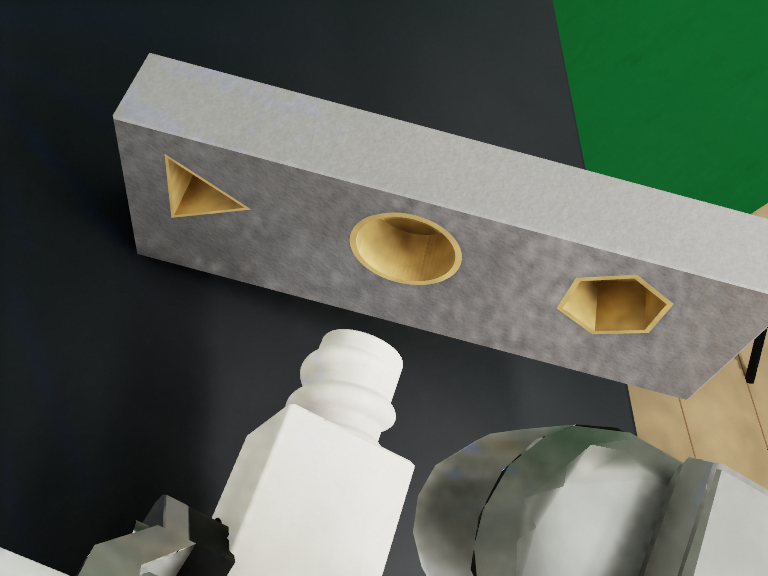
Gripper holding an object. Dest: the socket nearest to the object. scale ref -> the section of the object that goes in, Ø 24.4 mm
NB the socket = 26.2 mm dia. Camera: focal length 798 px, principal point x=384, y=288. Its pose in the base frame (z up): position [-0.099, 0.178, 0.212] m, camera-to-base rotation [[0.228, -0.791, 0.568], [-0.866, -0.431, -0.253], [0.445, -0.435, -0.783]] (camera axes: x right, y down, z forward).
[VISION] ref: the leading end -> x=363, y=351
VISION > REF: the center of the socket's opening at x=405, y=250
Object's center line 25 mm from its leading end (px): x=327, y=447
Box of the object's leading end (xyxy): [323, 328, 403, 374]
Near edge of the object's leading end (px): x=367, y=332
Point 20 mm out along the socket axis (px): x=389, y=313
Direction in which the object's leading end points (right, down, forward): [0.30, -0.80, 0.52]
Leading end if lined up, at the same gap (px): x=379, y=356
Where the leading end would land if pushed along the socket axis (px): x=390, y=246

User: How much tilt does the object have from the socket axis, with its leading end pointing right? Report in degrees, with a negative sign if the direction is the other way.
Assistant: 5

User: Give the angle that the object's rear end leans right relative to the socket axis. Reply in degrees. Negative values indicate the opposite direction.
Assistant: -5

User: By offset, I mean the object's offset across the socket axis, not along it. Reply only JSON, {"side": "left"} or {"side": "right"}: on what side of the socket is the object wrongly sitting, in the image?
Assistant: {"side": "left"}

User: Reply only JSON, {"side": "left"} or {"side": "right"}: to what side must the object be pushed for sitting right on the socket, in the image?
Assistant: {"side": "right"}

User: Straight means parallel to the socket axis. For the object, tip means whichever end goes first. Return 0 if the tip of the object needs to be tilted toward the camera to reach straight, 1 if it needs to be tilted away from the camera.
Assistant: 1

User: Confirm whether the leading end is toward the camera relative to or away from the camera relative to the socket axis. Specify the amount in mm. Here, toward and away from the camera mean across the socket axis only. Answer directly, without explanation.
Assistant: 0.1 mm toward

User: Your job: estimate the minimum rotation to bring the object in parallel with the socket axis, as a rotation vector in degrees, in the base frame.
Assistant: [0, 4, 4]

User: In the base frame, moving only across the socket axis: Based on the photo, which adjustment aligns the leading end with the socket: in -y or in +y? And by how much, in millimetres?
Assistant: 3.7 mm -y

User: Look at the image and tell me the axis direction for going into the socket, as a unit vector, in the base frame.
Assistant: [1.00, 0.02, 0.00]

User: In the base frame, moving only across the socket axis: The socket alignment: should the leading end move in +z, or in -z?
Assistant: +z

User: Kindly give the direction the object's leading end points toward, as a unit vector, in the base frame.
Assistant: [1.00, -0.04, 0.07]
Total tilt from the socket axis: 6°
